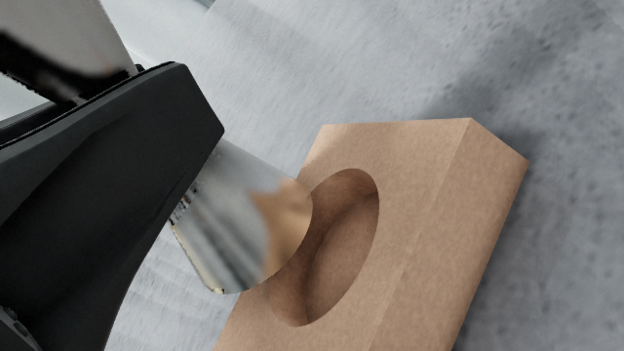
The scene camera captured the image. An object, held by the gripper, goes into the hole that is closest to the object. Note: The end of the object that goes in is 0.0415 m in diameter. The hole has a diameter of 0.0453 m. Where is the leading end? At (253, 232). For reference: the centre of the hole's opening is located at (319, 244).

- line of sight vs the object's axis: 55 degrees
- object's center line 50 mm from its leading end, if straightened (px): (95, 152)

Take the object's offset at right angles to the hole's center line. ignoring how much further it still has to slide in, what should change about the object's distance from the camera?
make it closer
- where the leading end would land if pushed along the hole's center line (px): (273, 243)
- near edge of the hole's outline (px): (363, 264)

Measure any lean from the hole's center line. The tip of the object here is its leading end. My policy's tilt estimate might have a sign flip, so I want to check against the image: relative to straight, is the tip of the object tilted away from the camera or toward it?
The tip is tilted away from the camera.

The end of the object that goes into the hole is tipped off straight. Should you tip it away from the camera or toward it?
toward
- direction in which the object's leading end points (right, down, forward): [0.53, 0.63, 0.58]

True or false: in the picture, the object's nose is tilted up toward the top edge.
False
